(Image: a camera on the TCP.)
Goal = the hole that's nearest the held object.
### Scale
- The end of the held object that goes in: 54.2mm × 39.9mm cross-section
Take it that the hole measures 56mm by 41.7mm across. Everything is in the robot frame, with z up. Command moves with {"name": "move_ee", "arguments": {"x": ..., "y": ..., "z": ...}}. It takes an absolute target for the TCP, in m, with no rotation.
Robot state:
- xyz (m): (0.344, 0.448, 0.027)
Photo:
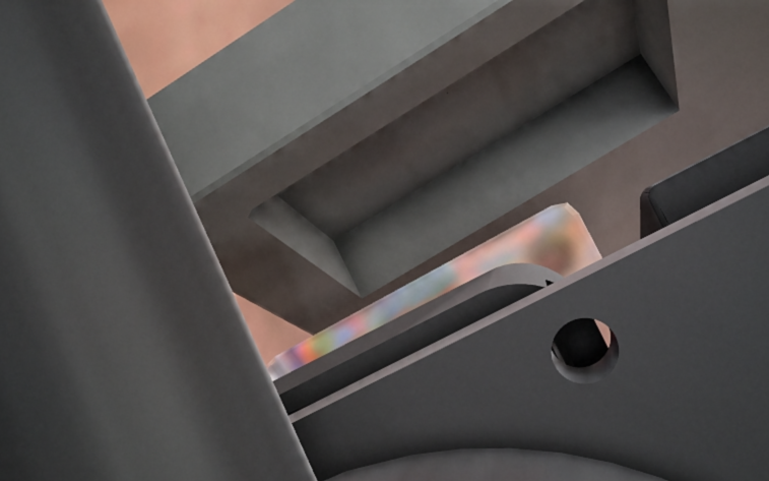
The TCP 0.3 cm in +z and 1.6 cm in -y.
{"name": "move_ee", "arguments": {"x": 0.344, "y": 0.432, "z": 0.030}}
